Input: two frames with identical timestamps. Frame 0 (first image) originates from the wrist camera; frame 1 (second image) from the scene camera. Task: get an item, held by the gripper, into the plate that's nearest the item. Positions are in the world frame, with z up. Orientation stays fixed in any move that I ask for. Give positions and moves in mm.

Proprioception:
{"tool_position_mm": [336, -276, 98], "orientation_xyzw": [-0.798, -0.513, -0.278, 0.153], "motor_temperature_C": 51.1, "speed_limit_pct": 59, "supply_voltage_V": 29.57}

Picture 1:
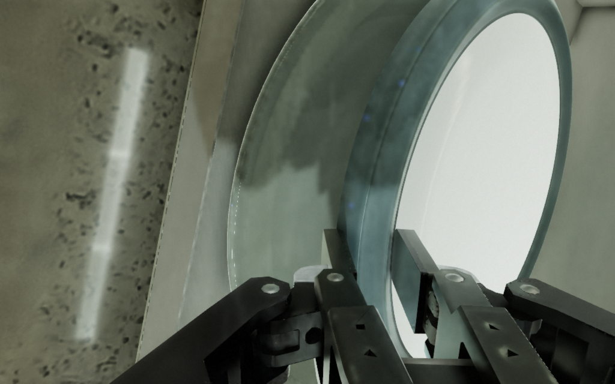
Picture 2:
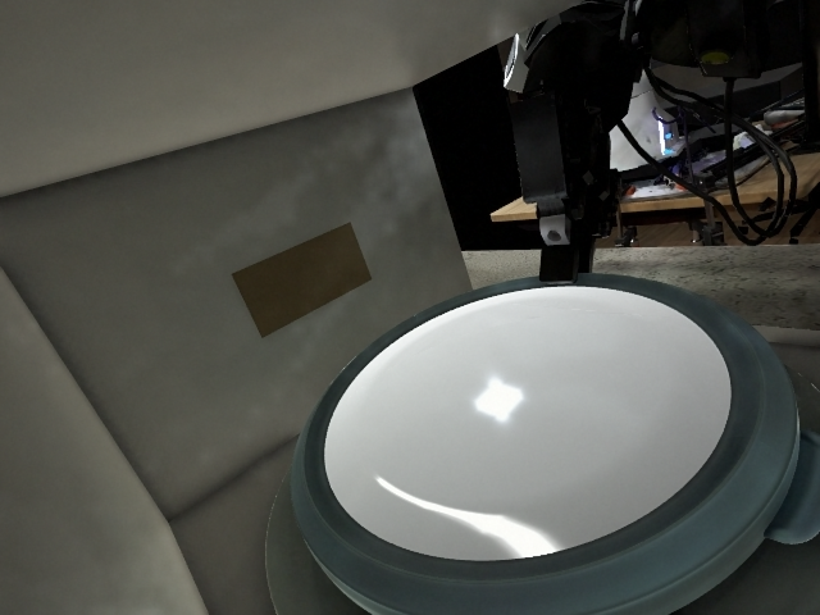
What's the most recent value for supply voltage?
29.57 V
